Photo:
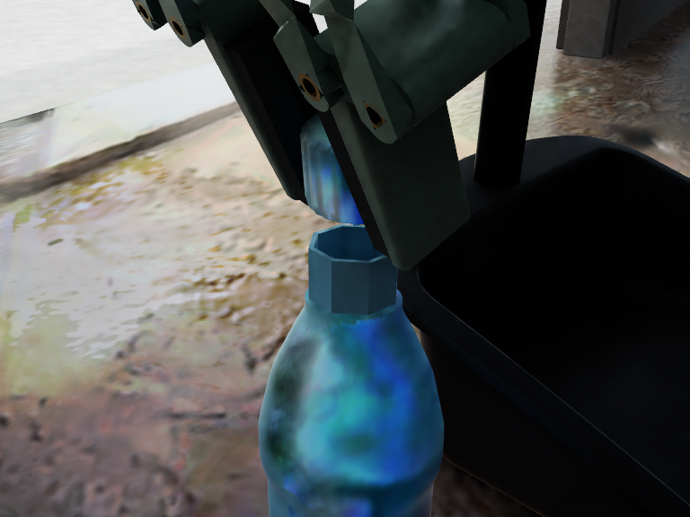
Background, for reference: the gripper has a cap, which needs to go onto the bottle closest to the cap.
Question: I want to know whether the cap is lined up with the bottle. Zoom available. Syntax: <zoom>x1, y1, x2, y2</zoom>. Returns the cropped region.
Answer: <zoom>270, 130, 460, 320</zoom>
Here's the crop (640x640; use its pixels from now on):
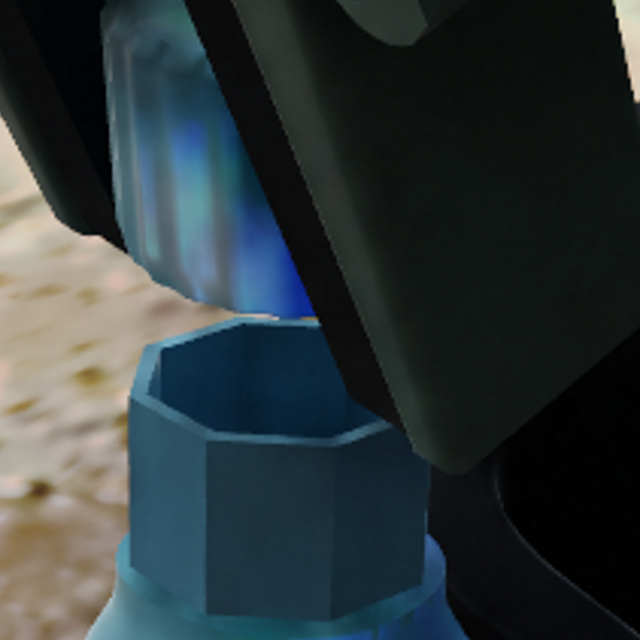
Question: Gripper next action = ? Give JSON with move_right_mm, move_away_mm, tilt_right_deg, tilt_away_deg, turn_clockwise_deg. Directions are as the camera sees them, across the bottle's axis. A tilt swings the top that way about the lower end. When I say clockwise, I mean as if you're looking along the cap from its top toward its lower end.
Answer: {"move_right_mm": -2.9, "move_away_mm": 10.1, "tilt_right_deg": 4, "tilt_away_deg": 7, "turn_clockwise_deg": 0}
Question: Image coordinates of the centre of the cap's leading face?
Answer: (325, 216)
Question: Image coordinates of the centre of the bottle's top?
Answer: (284, 378)
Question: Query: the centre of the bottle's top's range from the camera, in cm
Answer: 22.1 cm
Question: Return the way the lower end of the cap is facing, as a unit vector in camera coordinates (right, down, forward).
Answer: [0.06, 0.84, 0.54]
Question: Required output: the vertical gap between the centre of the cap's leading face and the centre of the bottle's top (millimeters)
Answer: 18 mm
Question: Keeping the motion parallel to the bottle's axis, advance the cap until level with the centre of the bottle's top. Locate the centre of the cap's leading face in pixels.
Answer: (319, 432)
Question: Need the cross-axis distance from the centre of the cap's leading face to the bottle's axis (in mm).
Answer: 10 mm
